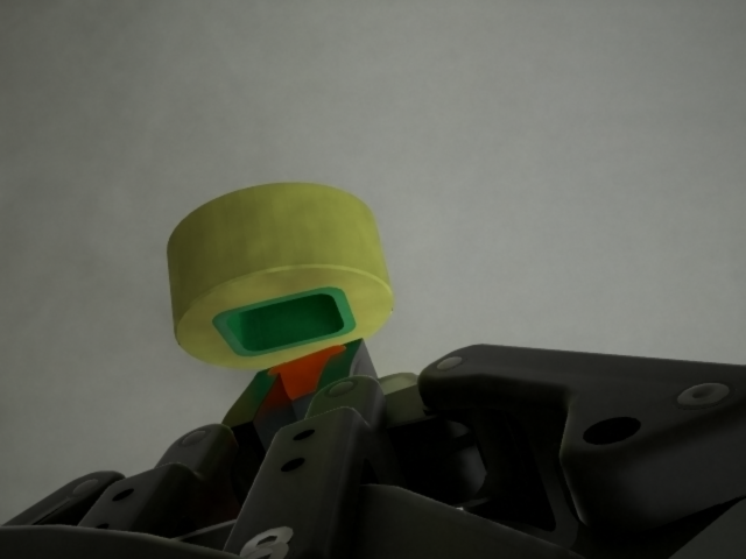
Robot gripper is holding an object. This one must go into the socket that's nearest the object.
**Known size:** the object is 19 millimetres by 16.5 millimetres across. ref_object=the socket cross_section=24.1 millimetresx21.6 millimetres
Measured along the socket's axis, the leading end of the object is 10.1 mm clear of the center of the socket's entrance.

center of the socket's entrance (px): [287, 323]
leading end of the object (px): [311, 357]
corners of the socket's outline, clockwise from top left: [221, 316], [330, 290], [346, 330], [248, 354]
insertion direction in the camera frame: [-0.20, -0.86, 0.47]
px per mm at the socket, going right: 4.5
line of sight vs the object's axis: 80.4°
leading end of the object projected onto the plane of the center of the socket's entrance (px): [304, 316]
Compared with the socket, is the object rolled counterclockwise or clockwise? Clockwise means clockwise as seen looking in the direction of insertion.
counterclockwise
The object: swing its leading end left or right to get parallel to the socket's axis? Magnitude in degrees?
right, 6.8°
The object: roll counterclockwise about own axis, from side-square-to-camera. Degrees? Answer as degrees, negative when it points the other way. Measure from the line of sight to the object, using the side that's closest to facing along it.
+13.7
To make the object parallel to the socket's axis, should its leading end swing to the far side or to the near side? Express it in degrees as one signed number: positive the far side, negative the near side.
+13.7
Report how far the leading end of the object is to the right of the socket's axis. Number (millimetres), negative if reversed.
+4.1
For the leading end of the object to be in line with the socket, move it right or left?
left
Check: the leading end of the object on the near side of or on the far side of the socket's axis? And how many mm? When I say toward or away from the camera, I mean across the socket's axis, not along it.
near side, 2.0 mm
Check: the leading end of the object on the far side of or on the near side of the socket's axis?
near side
